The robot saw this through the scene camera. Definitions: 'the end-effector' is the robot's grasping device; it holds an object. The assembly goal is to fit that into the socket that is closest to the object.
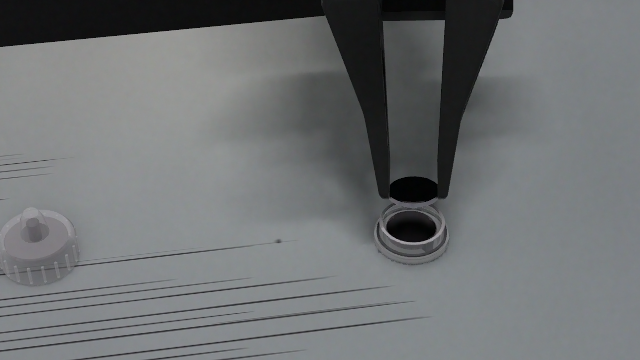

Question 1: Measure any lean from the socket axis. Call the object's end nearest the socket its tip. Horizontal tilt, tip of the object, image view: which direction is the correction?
Left

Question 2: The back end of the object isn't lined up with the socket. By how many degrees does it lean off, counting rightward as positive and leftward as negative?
-3°

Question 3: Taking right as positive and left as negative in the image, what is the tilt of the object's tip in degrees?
3°

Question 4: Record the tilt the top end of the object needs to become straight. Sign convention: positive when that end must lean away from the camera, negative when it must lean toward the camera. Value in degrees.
-12°

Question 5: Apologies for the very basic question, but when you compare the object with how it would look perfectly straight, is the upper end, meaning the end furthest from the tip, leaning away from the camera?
Yes

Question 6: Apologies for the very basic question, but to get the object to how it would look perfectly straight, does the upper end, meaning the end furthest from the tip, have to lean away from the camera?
No

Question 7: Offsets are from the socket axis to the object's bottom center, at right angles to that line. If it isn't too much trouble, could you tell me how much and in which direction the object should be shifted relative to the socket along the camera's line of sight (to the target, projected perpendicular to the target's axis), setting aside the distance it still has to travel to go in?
2.4 mm toward the camera
